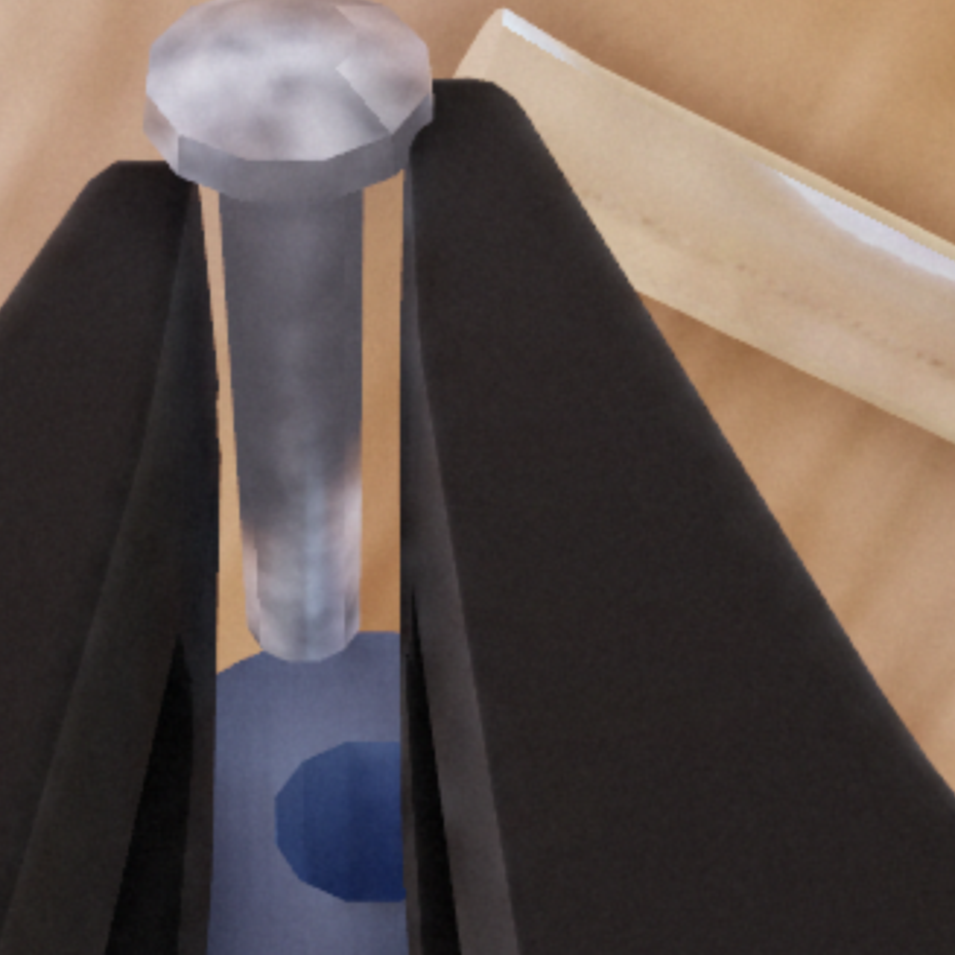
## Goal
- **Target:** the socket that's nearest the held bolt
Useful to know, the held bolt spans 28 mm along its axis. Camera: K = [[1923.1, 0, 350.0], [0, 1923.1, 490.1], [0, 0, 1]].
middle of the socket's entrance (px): (372, 818)
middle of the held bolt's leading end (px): (303, 615)
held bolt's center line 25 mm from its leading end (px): (289, 111)
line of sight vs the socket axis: 37 deg
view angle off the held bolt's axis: 37 deg
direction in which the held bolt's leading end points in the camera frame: [0.00, 0.65, 0.76]
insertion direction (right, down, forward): [0.00, 0.73, 0.69]
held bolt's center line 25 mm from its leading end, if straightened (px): (286, 58)
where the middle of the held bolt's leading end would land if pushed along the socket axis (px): (309, 817)

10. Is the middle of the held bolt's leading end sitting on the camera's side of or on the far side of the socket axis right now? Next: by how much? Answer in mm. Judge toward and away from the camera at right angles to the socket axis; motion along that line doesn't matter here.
0 mm

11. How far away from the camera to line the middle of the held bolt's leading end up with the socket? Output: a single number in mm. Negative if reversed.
0

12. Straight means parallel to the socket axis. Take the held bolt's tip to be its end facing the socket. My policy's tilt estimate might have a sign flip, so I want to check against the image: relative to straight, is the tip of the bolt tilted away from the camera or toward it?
The tip is tilted away from the camera.

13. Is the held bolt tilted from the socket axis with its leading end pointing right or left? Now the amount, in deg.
0 deg
